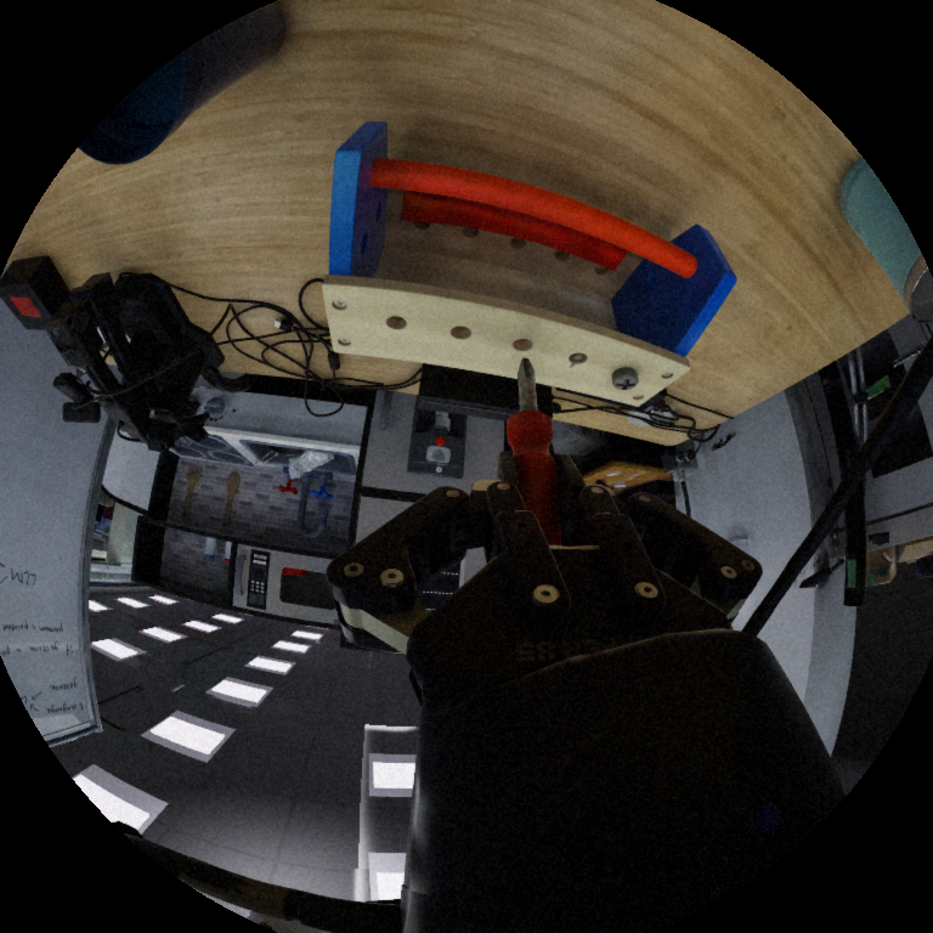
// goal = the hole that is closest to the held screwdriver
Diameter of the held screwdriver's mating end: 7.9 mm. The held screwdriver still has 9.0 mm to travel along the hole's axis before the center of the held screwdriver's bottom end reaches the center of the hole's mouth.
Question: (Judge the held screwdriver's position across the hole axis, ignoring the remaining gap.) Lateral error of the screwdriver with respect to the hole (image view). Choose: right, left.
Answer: Right

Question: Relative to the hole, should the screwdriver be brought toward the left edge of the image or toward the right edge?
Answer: It should be brought toward the left edge.

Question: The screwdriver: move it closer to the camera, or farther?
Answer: Closer

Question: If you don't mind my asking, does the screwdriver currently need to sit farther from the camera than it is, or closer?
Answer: closer

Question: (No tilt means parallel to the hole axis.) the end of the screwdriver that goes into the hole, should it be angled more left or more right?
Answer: right

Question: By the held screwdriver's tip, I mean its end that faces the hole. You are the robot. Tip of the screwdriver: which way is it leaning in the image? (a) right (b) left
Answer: b

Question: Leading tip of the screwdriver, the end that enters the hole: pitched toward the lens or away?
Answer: Away
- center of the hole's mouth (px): x=522, y=345
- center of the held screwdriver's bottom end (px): x=525, y=359
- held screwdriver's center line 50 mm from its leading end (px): x=529, y=421
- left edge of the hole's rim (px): x=513, y=345
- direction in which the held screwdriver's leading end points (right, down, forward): [0.06, -0.86, 0.50]
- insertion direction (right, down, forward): [0.06, -0.95, 0.30]
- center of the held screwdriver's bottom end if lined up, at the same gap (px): x=523, y=356
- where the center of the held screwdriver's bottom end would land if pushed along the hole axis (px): x=524, y=348
